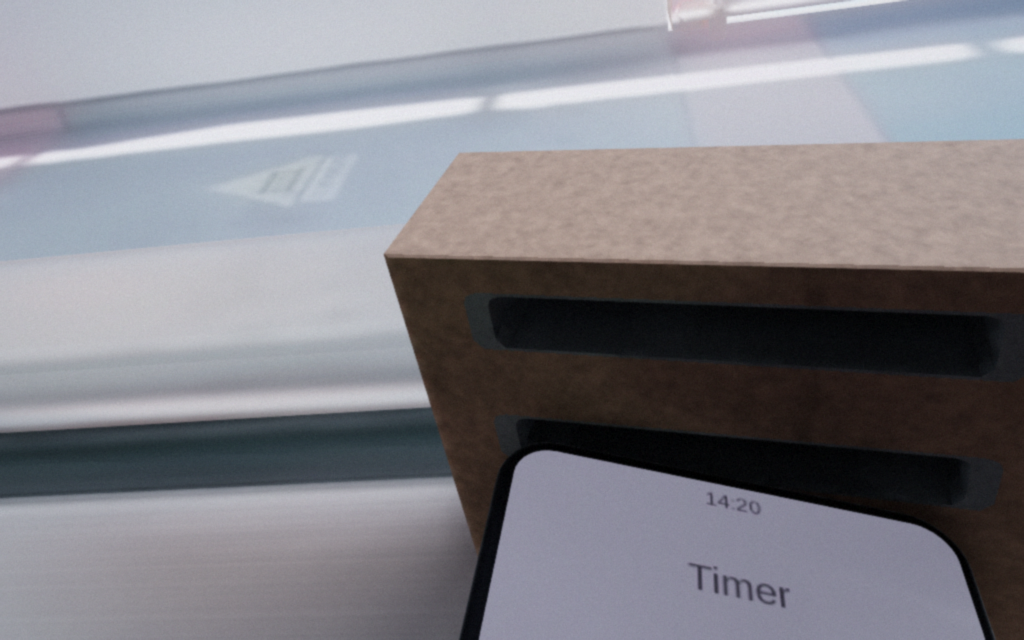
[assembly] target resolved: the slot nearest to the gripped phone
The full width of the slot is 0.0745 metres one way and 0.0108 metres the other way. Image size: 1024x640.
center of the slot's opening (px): (723, 458)
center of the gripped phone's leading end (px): (722, 492)
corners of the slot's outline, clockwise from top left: (513, 417), (973, 459), (962, 506), (523, 458)
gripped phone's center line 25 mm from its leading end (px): (730, 629)
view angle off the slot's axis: 47°
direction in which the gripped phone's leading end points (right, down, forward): [0.16, -0.60, 0.78]
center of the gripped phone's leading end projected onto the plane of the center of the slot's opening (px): (726, 456)

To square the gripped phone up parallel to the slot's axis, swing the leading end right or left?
right

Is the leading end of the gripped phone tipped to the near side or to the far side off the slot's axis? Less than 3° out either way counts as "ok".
ok

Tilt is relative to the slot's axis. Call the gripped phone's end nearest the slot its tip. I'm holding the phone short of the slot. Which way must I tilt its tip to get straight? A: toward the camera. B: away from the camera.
A

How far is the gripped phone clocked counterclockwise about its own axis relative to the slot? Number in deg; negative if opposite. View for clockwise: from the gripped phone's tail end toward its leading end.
-17

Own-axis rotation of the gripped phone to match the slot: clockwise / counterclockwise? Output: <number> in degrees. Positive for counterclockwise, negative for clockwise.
+17

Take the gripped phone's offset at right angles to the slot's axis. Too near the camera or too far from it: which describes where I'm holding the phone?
Too near the camera.

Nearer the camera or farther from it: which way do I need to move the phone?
Farther from it.
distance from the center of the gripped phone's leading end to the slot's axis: 0.8 mm
